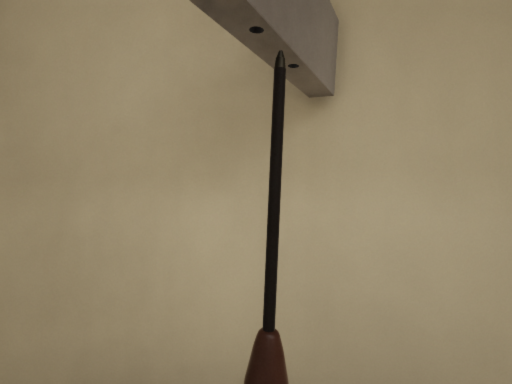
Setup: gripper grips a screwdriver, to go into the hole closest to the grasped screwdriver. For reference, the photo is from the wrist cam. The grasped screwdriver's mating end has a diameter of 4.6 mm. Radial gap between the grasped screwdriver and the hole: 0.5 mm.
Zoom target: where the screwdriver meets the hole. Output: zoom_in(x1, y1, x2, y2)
zoom_in(210, 20, 330, 140)
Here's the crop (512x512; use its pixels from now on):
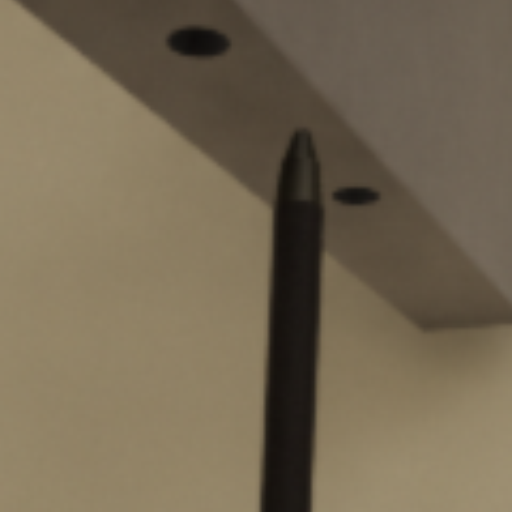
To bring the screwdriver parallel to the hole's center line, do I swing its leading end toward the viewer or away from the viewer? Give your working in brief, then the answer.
If it were straight, the screwdriver would be seen about 68° from end-on
It's seen about 64° from end-on
Its tail end leans 68 - 64 = 4° toward the viewer, so its leading end points away from the viewer
Final answer: toward
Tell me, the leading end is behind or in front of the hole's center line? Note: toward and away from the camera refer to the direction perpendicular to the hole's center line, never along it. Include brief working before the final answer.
Leading end at (302, 132), hole at (198, 42)
Gap along the axis ≈ 8.4 mm
Pushed straight in, it lands at (307, 34)
Its miss has a component of 12.1 px toward the viewer
Scale that way ≈ 5.42 px/mm
Offset = 12.1 / 5.42 = 2.2 mm
Final answer: in front
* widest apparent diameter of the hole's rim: 63 px
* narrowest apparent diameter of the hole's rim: 30 px
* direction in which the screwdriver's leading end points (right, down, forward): [0.05, -1.00, 0.02]
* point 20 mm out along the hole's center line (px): (188, 270)
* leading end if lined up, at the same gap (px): (194, 138)
